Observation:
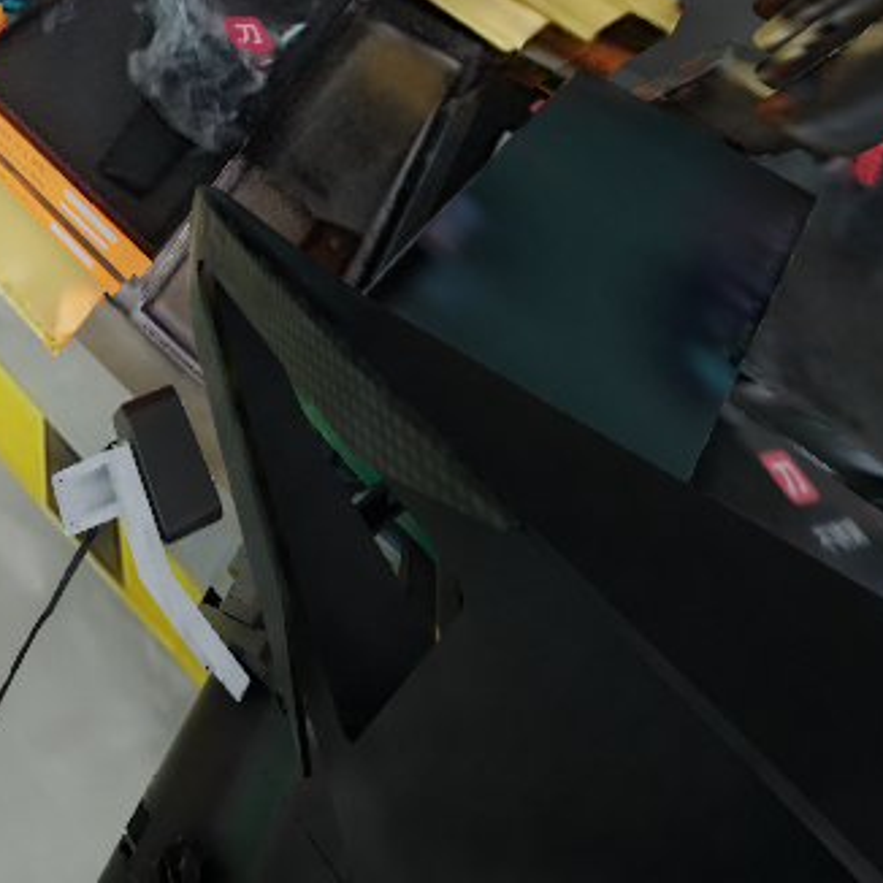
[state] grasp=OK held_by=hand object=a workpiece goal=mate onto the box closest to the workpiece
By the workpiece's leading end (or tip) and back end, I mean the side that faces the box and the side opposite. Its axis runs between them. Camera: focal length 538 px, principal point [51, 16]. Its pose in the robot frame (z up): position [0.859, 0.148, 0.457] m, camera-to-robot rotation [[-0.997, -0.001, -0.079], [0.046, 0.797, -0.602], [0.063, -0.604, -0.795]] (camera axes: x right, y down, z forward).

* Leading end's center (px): [554, 288]
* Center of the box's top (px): [530, 295]

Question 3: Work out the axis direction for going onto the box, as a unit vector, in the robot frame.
[0.00, 0.00, -1.00]

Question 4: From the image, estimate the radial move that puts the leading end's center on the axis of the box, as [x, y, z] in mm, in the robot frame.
[-1.7, -0.1, 0.0]

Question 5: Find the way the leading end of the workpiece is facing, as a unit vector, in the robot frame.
[-0.04, 0.11, -0.99]
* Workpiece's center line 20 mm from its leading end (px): [582, 275]
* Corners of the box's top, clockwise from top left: [498, 64], [682, 170], [593, 743], [312, 474]
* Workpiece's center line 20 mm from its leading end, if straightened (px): [587, 280]

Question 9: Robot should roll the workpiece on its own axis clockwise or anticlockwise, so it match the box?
anticlockwise

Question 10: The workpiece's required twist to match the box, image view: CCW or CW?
CCW

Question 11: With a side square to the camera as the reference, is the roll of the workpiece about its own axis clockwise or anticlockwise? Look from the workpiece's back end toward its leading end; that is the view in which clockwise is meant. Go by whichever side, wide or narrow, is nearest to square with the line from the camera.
Anticlockwise
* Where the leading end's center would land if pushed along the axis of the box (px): [527, 295]

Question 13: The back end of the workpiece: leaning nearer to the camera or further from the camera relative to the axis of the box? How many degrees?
Nearer, 1.6 degrees
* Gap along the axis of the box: 18 mm
